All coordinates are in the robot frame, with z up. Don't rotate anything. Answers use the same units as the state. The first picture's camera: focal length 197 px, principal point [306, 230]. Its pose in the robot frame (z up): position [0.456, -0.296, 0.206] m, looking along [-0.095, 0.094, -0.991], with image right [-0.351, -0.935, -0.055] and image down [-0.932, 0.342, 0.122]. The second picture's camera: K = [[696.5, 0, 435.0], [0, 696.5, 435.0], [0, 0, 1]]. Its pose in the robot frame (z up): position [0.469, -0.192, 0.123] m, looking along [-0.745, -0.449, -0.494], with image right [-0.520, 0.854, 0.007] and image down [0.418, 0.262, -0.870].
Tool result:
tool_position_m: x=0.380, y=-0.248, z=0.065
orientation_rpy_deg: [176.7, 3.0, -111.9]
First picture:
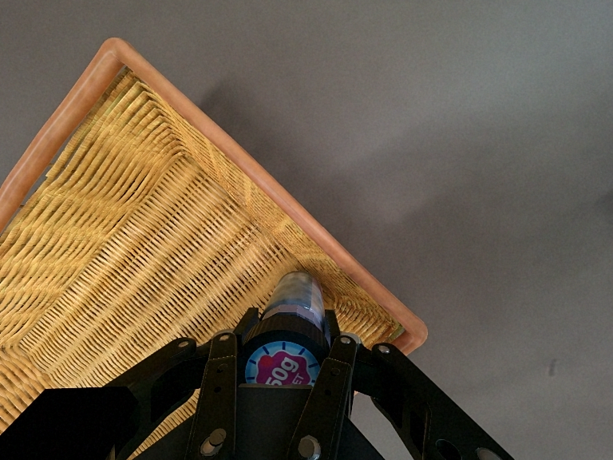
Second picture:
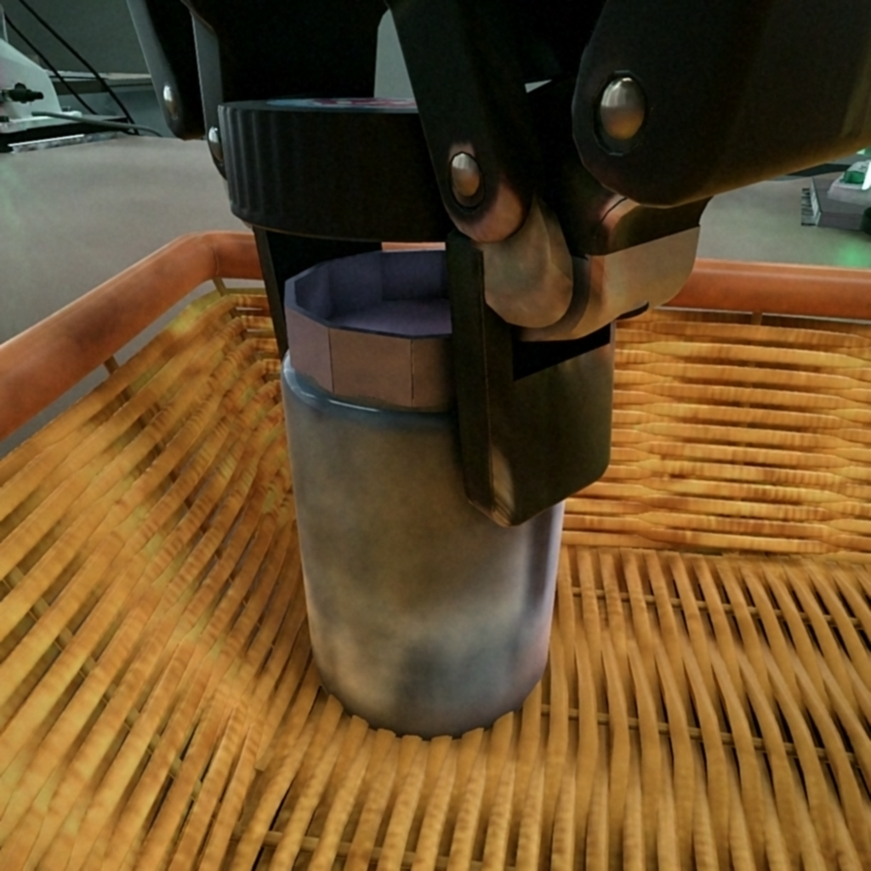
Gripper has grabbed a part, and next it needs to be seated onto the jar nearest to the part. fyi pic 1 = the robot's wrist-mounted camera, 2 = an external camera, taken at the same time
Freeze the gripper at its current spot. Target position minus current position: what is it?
x=0.000, y=0.000, z=0.000
